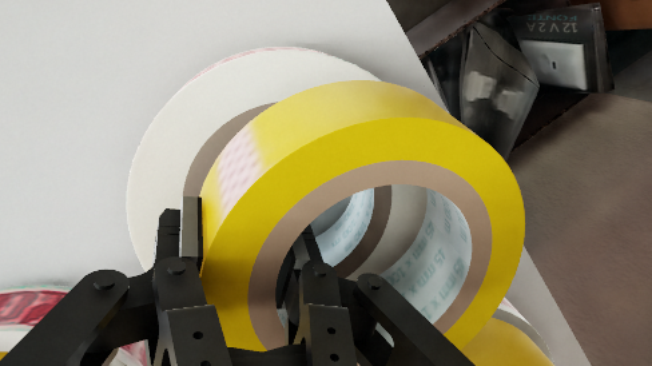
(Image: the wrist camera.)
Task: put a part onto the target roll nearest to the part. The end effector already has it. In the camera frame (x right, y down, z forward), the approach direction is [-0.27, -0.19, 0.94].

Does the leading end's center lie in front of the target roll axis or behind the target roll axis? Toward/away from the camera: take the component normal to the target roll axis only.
behind

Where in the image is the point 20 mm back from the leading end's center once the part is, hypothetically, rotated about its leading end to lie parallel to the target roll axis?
[357, 235]

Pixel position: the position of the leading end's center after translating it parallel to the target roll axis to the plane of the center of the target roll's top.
[341, 205]

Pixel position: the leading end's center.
[347, 217]

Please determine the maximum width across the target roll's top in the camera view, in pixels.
311

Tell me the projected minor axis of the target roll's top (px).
285

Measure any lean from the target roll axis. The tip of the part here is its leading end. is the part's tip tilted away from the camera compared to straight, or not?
no

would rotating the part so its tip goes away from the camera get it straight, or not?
yes

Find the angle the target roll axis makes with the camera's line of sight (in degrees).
20

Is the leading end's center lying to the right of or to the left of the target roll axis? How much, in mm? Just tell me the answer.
20.2 mm right

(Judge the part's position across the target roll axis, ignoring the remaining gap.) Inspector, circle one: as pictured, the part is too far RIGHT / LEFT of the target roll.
Right

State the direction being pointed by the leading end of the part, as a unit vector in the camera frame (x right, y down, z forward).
[-0.36, -0.37, 0.85]

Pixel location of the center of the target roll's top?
[292, 203]
